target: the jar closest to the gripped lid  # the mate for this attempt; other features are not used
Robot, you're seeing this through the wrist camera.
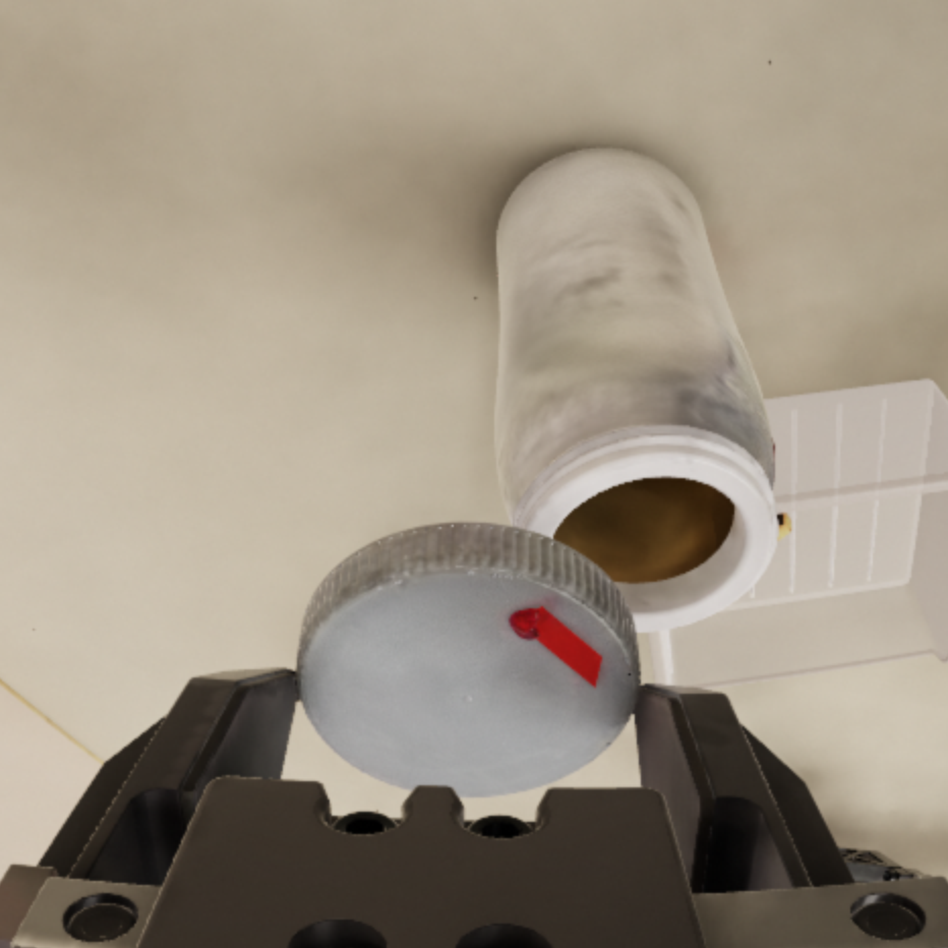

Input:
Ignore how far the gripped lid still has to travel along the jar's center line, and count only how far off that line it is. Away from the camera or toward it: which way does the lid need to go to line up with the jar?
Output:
away
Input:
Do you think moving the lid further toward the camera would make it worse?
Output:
Yes
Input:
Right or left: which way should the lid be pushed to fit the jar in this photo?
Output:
It should be pushed to the right.
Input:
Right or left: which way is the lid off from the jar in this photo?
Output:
It's off to the left.
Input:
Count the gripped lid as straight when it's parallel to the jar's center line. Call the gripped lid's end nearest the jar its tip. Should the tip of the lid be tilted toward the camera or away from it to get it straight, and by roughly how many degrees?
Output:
Toward the camera, 6°
